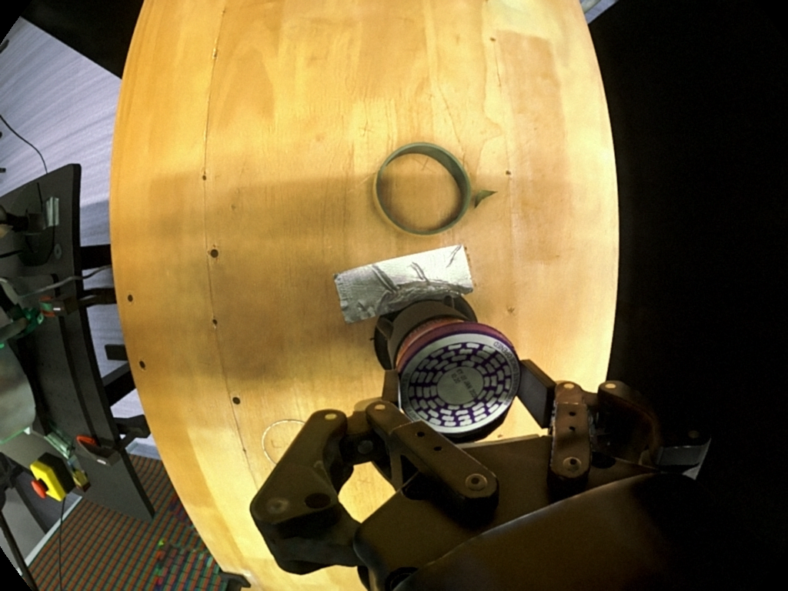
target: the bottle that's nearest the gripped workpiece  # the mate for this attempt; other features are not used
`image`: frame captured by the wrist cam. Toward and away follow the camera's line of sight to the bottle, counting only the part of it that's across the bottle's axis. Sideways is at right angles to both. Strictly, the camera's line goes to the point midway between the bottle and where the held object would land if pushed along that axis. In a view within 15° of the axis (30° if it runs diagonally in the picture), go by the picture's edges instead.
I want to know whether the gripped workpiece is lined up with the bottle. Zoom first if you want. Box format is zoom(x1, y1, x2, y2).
zoom(290, 170, 610, 490)
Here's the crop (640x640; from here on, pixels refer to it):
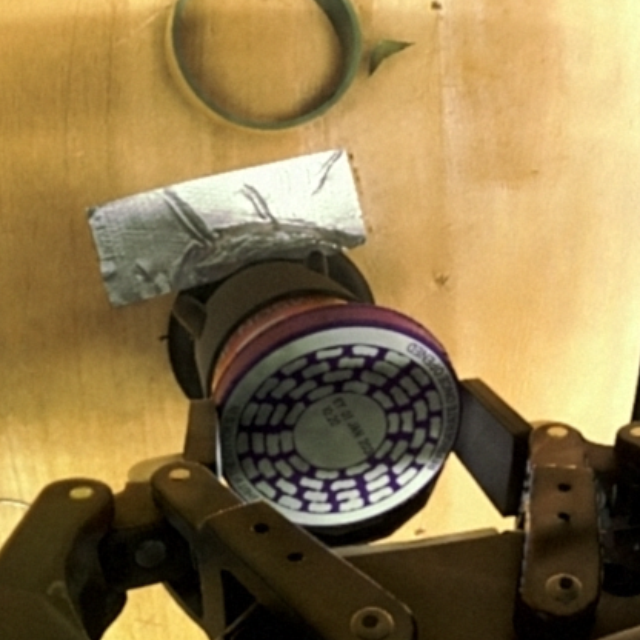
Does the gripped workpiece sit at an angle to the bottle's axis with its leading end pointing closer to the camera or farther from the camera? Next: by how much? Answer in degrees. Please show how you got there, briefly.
If it were straight, the gripped workpiece would be seen about 29° from end-on
It's seen about 37° from end-on
Its back end leans 37 - 29 = 8° farther from the camera, so its leading end points closer to the camera
Answer: Closer, 8°
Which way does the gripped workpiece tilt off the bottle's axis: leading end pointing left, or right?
Right
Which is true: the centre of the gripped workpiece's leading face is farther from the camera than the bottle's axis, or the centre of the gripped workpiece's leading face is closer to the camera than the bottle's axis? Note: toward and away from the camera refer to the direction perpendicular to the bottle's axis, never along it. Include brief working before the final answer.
Leading end at [335, 416], bottle at [354, 471]
Gap along the axis ≈ 11.6 mm
Pushed straight on, it lands at [325, 399]
Its miss has a component of 76.1 px closer to the camera
Scale that way ≈ 2.91 px/mm
Offset = 76.1 / 2.91 = 26.2 mm
Answer: Closer
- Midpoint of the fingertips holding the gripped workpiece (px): [333, 417]
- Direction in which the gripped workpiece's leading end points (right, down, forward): [-0.01, -0.35, 0.94]
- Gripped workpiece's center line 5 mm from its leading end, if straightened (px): [340, 424]
